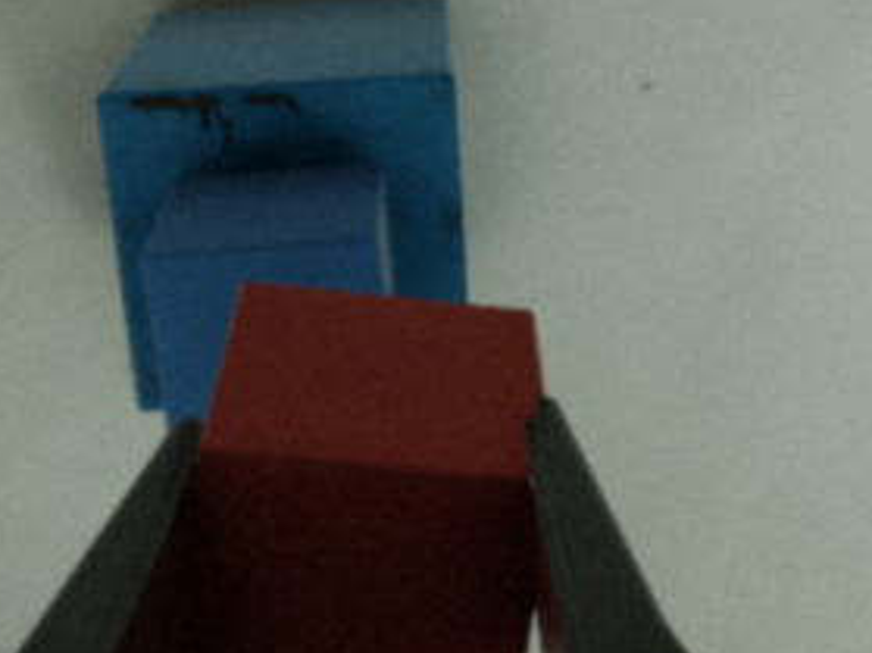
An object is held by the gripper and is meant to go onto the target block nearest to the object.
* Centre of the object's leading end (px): (373, 421)
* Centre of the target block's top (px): (271, 355)
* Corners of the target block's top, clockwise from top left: (137, 255), (377, 236), (398, 451), (170, 468)
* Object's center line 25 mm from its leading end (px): (362, 584)
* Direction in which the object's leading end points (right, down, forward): [-0.01, -0.38, 0.93]
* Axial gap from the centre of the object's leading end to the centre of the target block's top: 38 mm
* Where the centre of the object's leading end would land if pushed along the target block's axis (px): (383, 274)
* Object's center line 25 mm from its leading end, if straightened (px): (363, 566)
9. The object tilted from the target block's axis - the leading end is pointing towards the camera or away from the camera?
Towards
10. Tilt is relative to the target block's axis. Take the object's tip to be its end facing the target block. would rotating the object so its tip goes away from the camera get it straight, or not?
yes
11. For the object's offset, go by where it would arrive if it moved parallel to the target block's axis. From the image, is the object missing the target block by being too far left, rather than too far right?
No
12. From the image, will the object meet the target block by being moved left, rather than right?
Yes
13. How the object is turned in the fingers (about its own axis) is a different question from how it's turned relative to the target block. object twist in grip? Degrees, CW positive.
+10°
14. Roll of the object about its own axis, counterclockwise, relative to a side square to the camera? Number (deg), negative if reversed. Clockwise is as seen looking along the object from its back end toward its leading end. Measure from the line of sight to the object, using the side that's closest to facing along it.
-3
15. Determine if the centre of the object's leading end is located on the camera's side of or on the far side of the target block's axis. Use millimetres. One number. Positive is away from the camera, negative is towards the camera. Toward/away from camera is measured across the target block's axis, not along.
-13
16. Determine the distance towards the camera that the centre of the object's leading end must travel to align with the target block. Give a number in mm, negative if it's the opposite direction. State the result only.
-13
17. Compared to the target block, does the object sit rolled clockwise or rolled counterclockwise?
Clockwise
